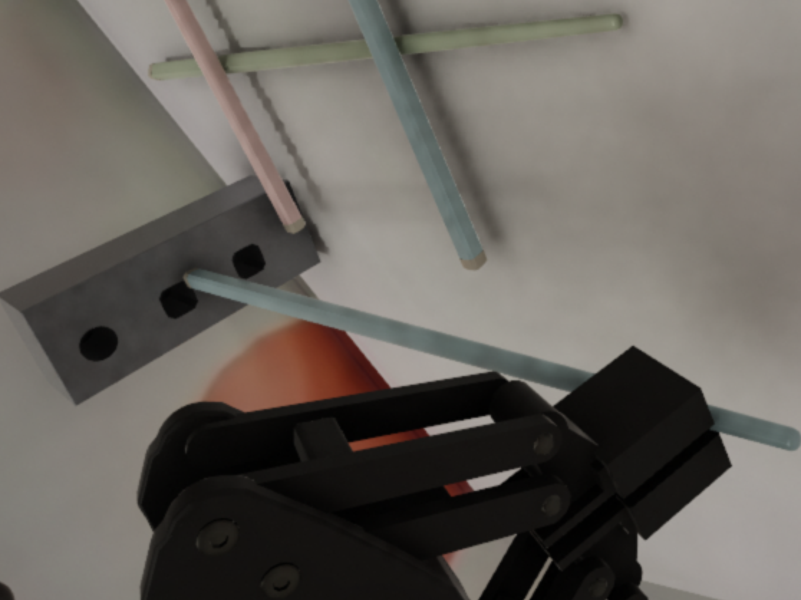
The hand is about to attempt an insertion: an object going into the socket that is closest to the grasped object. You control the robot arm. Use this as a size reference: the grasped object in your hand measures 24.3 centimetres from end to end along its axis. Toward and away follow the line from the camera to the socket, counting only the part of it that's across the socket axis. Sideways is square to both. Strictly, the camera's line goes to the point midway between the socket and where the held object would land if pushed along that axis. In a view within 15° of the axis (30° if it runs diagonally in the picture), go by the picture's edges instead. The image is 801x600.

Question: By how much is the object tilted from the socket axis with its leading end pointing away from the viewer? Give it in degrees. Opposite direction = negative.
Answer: 4
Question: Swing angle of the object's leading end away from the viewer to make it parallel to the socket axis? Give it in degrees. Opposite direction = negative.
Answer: -4
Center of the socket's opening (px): [178, 299]
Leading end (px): [192, 277]
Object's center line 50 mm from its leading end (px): [248, 292]
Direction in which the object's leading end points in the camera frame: [-0.69, -0.04, 0.72]
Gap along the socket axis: 1.0 mm
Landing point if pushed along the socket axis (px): [191, 277]
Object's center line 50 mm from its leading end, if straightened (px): [254, 300]
